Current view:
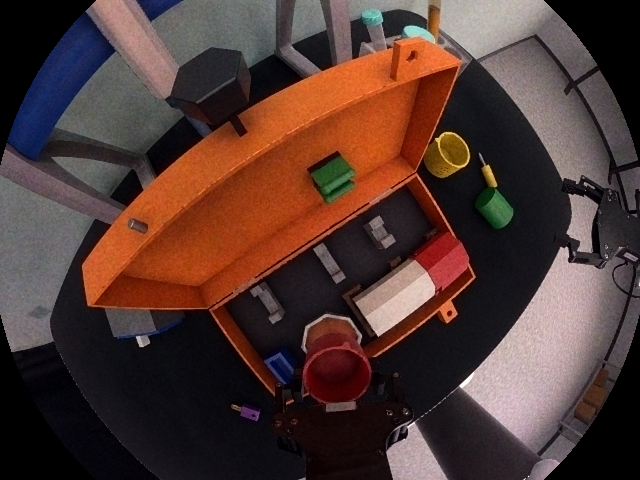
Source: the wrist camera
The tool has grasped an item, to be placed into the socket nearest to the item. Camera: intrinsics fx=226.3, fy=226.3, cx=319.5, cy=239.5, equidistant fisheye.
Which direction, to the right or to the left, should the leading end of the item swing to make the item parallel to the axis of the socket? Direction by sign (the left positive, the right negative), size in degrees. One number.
+1
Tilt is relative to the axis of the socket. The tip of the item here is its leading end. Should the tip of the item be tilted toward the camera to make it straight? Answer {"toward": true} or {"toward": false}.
{"toward": true}
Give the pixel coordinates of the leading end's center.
[335, 359]
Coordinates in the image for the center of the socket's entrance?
[331, 342]
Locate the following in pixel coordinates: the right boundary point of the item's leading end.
[363, 354]
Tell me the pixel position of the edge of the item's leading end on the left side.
[306, 362]
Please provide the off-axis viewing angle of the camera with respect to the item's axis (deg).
22
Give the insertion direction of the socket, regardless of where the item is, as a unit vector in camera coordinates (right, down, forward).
[-0.01, 0.04, 1.00]
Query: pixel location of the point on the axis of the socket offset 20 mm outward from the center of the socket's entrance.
[332, 349]
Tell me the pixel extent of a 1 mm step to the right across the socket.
0.9
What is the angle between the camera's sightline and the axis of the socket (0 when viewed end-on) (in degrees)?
24
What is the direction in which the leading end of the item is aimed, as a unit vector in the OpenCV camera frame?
[0.02, 0.14, 0.99]
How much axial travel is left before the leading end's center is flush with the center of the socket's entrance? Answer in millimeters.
Can't tell exactly at this size: roughly 18 to 46 mm. A closer look would help.
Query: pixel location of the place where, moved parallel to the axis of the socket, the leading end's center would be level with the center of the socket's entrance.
[332, 342]
